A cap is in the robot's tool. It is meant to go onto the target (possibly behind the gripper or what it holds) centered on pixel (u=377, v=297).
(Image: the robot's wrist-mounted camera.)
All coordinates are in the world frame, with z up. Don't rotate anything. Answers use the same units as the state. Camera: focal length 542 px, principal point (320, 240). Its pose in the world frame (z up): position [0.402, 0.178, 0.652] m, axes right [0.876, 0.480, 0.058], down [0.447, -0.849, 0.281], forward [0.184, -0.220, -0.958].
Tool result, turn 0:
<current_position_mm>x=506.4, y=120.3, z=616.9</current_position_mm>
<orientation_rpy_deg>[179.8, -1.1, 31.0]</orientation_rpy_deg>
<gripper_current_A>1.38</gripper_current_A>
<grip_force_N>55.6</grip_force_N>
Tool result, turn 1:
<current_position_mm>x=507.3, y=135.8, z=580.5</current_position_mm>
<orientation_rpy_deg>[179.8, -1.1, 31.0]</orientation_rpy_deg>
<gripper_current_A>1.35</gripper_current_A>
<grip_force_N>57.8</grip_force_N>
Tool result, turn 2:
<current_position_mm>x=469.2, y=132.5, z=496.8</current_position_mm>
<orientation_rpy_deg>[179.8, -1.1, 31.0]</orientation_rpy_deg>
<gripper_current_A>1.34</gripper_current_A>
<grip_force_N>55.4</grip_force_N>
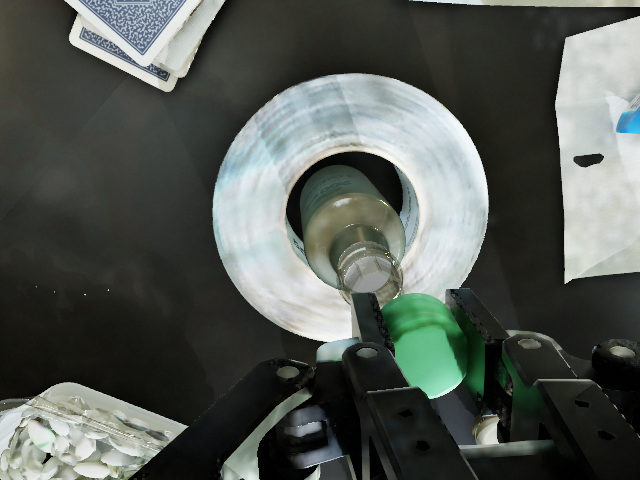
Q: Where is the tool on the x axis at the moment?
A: 469.2 mm

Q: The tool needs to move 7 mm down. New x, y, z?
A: x=469.2, y=132.5, z=489.8
